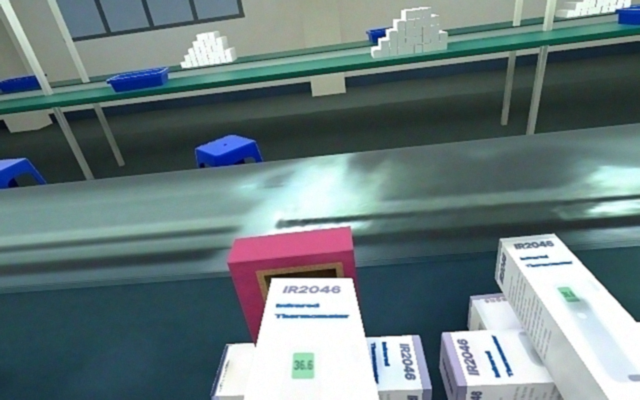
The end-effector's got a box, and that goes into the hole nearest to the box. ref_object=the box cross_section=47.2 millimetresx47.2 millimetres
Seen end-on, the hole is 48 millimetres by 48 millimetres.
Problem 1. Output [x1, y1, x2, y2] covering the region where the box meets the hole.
[170, 140, 430, 400]
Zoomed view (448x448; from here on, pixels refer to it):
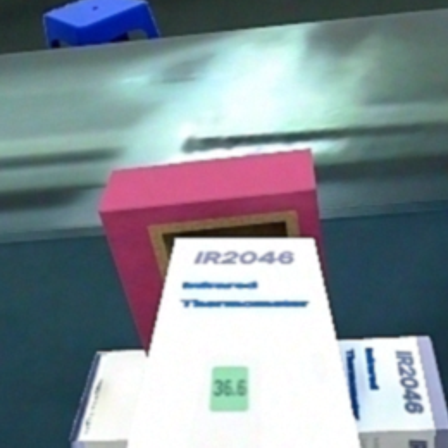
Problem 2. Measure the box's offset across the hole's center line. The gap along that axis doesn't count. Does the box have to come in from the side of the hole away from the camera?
No
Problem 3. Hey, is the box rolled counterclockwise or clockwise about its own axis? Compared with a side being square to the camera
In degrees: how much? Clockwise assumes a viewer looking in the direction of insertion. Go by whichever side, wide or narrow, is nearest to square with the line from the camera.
0.1° clockwise
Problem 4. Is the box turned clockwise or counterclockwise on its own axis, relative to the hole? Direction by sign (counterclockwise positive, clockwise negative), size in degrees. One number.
-8.5
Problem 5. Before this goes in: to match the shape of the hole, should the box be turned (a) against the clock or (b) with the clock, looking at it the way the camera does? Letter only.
a
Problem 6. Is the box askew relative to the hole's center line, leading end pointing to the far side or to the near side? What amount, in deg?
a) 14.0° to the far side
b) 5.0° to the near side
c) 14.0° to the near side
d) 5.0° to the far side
a
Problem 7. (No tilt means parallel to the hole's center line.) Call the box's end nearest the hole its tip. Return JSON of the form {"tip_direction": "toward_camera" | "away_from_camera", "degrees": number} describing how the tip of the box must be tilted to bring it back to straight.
{"tip_direction": "toward_camera", "degrees": 14.0}
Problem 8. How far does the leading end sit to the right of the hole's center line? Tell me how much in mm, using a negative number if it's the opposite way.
5
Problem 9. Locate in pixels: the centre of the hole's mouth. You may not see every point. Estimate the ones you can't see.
[232, 273]
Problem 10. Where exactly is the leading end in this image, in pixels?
[244, 297]
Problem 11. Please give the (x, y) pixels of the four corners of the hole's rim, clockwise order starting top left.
[161, 233], [285, 220], [298, 310], [185, 320]
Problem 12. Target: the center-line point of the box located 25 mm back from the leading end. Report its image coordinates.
[244, 342]
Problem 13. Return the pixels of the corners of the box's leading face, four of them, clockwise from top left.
[175, 236], [313, 236], [308, 354], [179, 355]
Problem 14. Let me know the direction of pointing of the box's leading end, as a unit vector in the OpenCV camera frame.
[-0.02, -0.26, 0.96]
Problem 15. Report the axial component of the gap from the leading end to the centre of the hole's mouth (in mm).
25
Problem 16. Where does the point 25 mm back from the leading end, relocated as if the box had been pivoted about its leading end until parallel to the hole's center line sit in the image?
[242, 357]
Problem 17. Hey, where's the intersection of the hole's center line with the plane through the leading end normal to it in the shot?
[230, 324]
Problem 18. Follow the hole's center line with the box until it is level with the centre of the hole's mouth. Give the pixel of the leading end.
[246, 247]
